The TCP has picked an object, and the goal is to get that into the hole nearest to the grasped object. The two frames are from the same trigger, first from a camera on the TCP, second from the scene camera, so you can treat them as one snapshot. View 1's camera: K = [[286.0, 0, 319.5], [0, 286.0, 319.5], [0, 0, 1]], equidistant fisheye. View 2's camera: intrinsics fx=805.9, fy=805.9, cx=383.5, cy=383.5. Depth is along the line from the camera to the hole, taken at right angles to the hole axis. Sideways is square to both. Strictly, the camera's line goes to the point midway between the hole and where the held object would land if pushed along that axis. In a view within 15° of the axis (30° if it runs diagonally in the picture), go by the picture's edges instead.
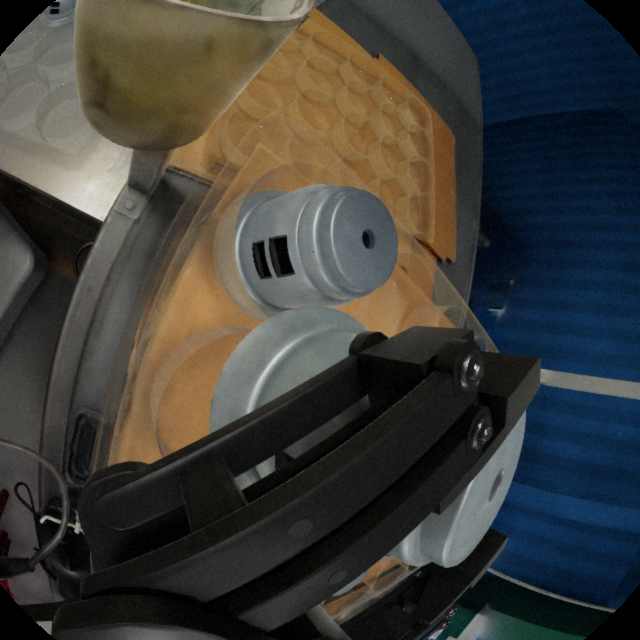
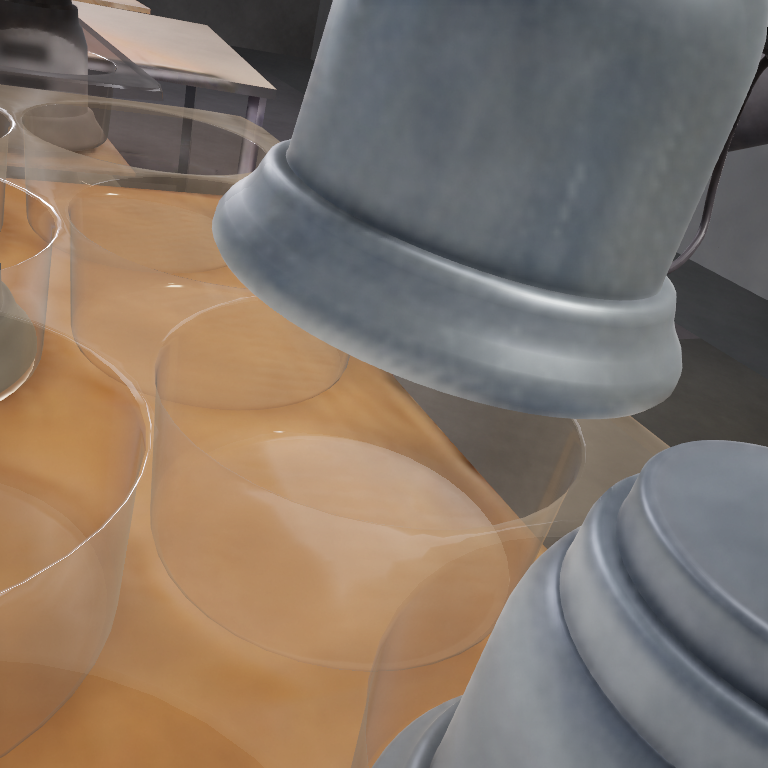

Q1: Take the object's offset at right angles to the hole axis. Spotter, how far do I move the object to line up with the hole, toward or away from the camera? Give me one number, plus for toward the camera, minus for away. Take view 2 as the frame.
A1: -19.9 mm
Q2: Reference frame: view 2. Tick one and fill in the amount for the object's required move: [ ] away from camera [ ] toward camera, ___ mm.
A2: Away from camera, 19.9 mm
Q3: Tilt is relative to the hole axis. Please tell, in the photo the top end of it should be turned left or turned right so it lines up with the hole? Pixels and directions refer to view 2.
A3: left
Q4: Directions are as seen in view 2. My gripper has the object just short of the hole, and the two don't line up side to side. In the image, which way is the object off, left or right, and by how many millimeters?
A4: Right, 9.4 mm
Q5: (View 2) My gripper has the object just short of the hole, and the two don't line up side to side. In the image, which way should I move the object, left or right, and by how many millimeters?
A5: Left, 9.4 mm
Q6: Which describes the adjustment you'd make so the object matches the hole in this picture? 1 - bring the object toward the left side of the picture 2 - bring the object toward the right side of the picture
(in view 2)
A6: 1
